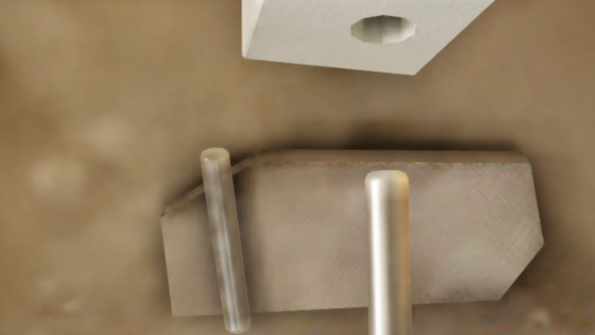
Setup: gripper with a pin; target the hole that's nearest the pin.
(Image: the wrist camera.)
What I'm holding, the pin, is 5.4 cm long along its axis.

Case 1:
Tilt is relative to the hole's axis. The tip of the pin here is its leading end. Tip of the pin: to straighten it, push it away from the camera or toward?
Away

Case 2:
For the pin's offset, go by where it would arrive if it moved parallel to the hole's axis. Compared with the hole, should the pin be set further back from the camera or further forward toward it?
Further forward

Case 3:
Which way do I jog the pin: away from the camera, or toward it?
toward

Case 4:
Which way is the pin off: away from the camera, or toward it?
away
